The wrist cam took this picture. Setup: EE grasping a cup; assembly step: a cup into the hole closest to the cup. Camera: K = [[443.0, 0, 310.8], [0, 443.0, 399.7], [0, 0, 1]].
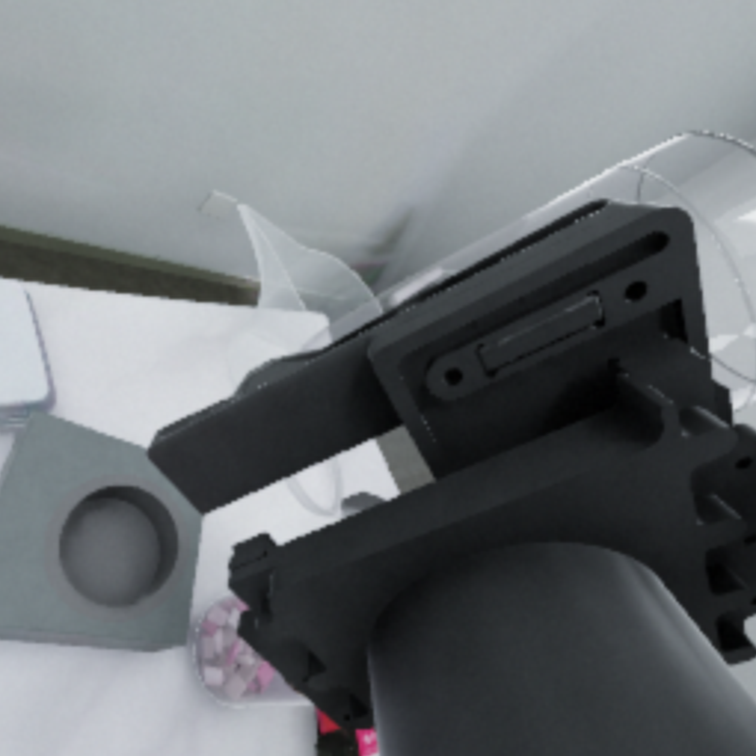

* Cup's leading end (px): (299, 446)
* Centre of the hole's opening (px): (124, 542)
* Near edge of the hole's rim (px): (65, 576)
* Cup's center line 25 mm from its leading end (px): (352, 423)
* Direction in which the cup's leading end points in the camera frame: [-0.86, 0.40, 0.30]
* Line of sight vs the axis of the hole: 26°

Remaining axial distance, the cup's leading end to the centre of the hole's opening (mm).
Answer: Hard to tell at this size: roughly 167 to 201 mm. A closer look would help.
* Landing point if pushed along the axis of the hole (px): (122, 549)
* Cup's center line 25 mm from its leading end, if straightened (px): (341, 422)

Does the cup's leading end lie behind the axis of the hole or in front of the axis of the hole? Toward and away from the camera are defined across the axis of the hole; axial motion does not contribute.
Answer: In front

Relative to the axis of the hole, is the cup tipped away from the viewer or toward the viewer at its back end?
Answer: Away

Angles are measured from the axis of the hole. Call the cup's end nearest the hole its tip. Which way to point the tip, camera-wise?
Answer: Away from the camera.

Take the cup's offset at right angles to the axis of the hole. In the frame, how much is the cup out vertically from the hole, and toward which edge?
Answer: 3.8 mm, toward the bottom edge

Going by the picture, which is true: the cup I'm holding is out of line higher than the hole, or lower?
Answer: lower
